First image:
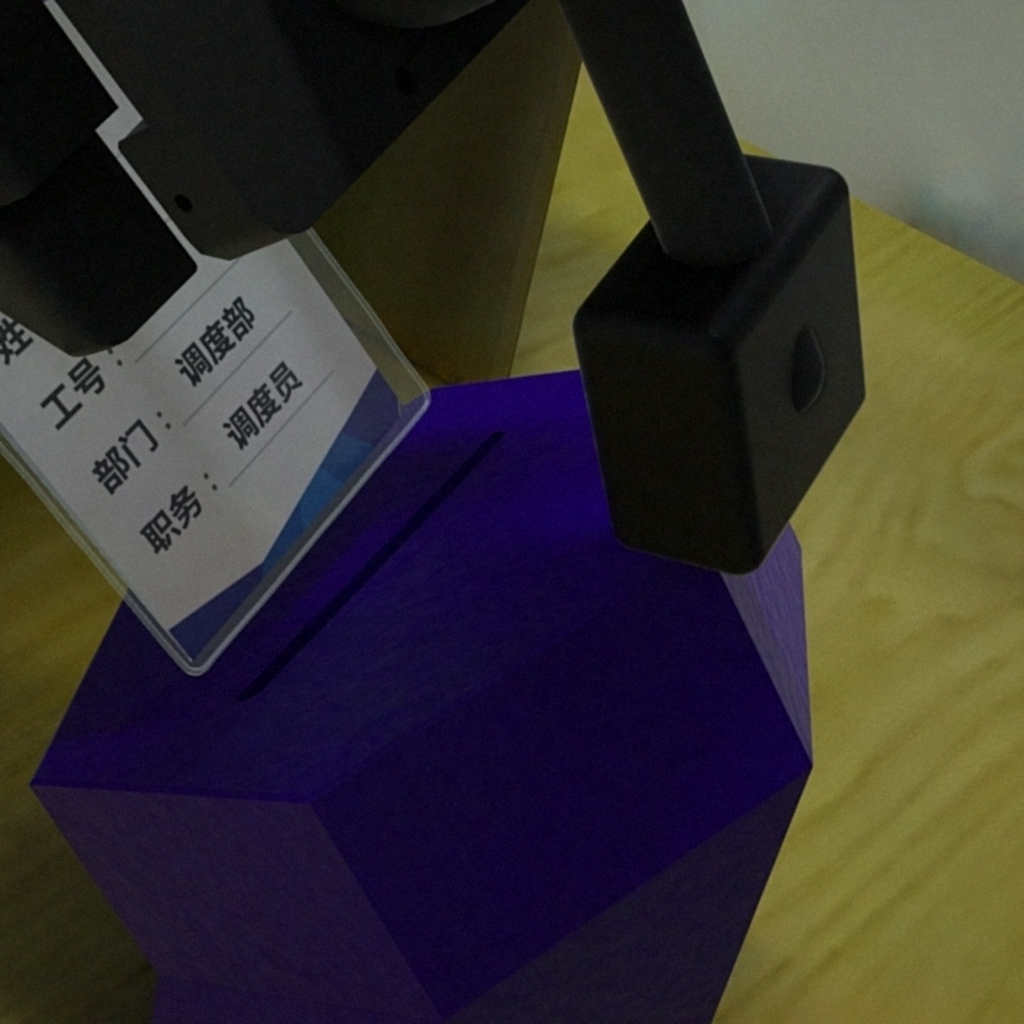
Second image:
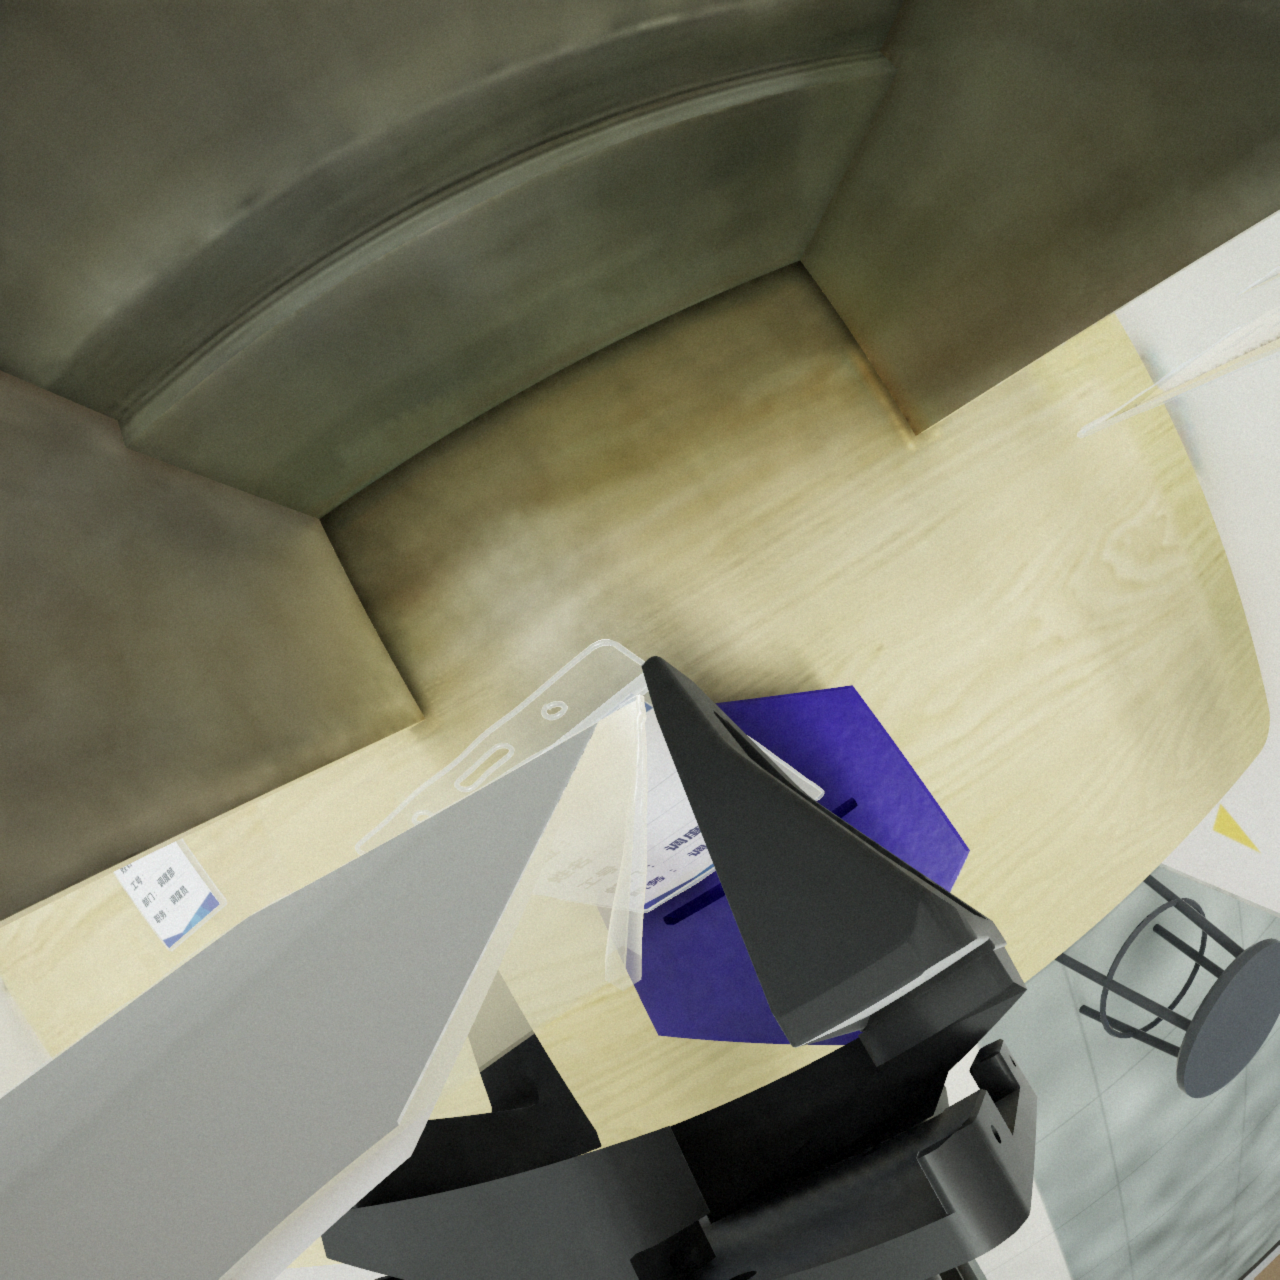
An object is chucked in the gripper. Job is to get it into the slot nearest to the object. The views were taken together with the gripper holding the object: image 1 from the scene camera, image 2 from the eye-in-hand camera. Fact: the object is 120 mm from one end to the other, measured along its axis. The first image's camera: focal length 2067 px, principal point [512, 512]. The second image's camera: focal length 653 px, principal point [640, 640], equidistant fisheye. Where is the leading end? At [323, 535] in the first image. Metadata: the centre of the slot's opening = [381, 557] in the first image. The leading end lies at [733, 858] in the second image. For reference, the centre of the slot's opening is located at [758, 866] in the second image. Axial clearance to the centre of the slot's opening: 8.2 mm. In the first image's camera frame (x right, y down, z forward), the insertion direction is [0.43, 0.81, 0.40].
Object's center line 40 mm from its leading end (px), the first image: [184, 352]
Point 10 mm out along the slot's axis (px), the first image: [355, 510]
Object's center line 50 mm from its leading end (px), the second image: [654, 831]
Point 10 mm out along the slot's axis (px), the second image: [750, 864]
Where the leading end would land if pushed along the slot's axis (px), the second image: [740, 860]
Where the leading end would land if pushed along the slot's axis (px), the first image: [345, 573]
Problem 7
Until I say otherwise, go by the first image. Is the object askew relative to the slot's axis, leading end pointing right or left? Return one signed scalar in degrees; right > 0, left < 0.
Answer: 7
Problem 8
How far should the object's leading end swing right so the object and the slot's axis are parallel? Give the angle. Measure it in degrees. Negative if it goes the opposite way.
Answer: -7
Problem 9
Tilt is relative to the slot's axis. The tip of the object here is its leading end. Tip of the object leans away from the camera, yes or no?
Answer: No
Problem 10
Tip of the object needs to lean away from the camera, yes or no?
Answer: Yes
